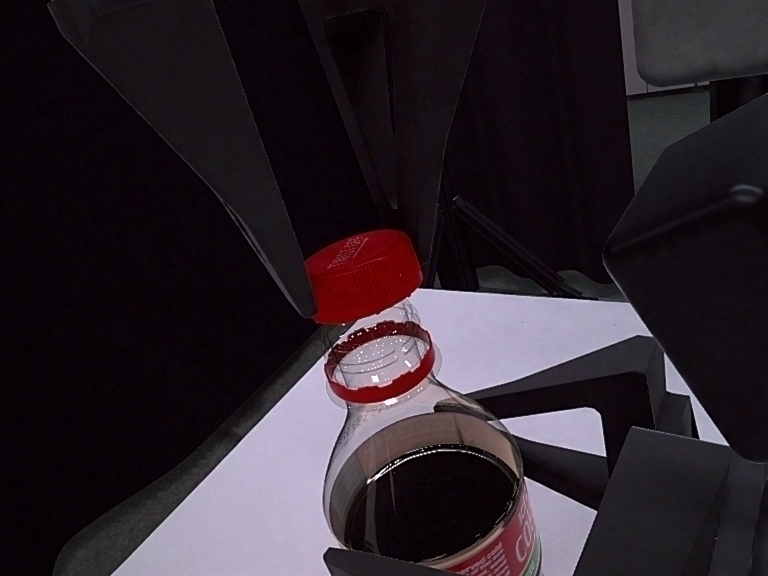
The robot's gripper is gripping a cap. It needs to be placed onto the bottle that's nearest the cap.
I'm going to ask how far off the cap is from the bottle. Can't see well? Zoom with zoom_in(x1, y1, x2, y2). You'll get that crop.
zoom_in(250, 220, 440, 410)
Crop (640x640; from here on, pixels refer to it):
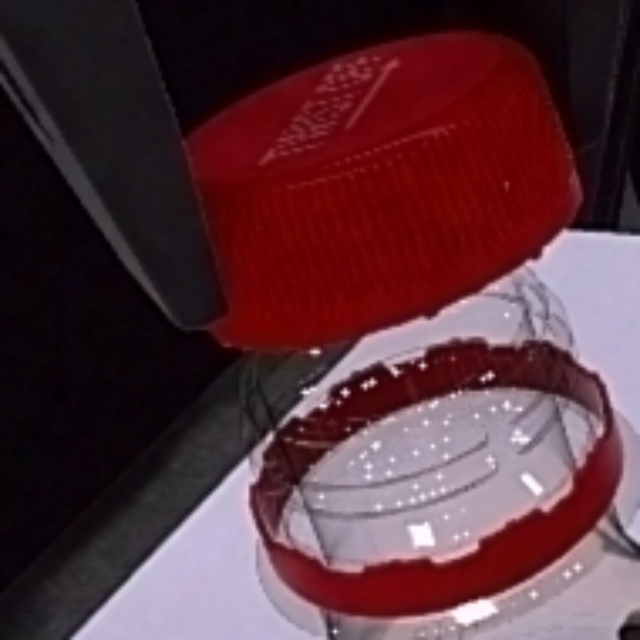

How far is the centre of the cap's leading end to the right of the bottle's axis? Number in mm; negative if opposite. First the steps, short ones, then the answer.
Lower end at (393, 255), bottle at (387, 331)
Gap along the axis ≈ 7.0 mm
Pushed straight on, it lands at (420, 332)
Its miss has a component of 30.7 px right
Scale that way ≈ 13.01 px/mm
Offset = 30.7 / 13.01 = 2.4 mm
=> 2.4

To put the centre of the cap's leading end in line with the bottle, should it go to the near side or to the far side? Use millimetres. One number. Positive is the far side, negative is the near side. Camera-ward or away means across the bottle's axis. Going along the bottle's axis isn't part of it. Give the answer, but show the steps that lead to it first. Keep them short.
Lower end at (393, 255), bottle at (387, 331)
Gap along the axis ≈ 7.0 mm
Pushed straight on, it lands at (420, 332)
Its miss has a component of 11.2 px to the near side
Scale that way ≈ 6.43 px/mm
Offset = 11.2 / 6.43 = 1.7 mm
=> 1.7

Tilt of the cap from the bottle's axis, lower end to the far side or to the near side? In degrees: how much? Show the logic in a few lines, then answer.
Lower end at (393, 255)
10 mm back along its center line: (348, 135)
If it were straight, that would be at (353, 139)
The difference has a component of 7.0 px to the far side
At about 5.53 px/mm, that's 7.0 / 5.53 = 1.3 mm
Its rear end leans asin(1.3 / 10) = 7° that way, so its lower end points to the near side
=> 7° to the near side

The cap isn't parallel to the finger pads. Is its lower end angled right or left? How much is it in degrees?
0°

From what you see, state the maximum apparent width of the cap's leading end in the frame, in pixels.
399

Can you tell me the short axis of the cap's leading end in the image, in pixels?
137
